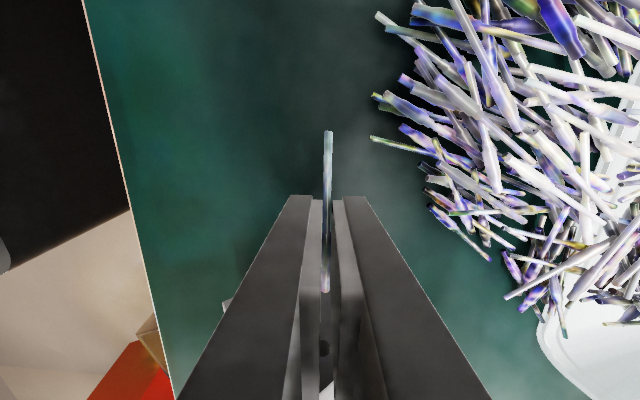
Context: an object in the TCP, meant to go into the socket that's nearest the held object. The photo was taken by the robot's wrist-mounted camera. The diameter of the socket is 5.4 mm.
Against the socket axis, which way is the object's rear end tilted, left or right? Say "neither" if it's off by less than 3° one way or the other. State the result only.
neither
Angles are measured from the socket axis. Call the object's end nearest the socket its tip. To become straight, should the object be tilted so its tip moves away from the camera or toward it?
It should be tilted so its tip moves away from the camera.
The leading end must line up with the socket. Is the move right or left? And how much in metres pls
left, 0.0001 m
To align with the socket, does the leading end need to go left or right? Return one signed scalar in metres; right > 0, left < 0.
-0.0001
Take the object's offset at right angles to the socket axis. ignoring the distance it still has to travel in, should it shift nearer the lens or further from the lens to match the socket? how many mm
nearer the lens, 8.5 mm
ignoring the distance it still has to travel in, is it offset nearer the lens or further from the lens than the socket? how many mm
further from the lens, 8.5 mm
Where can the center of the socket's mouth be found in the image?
(322, 348)
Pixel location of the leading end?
(325, 290)
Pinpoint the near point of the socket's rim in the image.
(321, 356)
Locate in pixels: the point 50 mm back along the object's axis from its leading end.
(328, 135)
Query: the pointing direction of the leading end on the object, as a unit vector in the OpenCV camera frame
[-0.01, 0.95, 0.31]
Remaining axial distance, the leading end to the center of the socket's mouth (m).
0.0164 m
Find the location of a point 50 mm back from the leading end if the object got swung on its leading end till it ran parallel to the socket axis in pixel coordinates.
(332, 136)
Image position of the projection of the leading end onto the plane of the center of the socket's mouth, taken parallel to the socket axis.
(323, 324)
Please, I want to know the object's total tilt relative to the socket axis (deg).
4°
